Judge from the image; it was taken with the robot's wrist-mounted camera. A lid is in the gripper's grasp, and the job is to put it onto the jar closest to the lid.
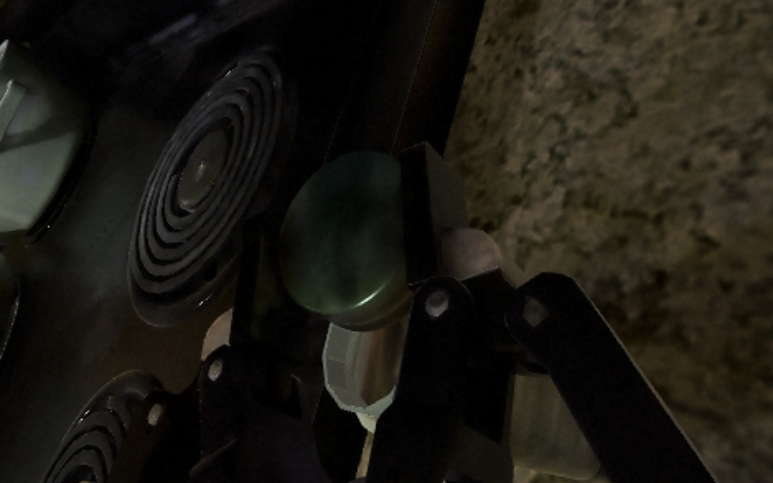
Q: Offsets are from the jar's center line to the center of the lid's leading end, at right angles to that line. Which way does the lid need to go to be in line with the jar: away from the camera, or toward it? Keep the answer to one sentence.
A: It needs to go away from the camera.

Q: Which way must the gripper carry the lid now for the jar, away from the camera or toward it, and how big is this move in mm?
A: Away from the camera, 9.0 mm.

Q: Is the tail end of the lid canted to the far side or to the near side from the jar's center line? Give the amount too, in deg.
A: near side, 11 degrees

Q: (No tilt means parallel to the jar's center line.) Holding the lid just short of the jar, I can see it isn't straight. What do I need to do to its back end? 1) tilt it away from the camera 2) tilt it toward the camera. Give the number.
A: 1

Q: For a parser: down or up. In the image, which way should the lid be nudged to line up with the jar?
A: down

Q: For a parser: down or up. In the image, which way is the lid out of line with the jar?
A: up
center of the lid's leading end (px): (374,248)
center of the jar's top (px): (366,343)
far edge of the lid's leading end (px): (318,228)
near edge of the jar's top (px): (410,366)
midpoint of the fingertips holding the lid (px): (351,196)
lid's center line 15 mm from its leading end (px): (342,228)
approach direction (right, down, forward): [0.69, 0.42, 0.59]
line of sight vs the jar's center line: 47 degrees
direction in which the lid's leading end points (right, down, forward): [0.54, 0.43, 0.72]
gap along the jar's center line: 18.9 mm
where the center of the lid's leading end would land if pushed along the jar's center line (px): (418,271)
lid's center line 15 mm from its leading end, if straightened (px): (334,228)
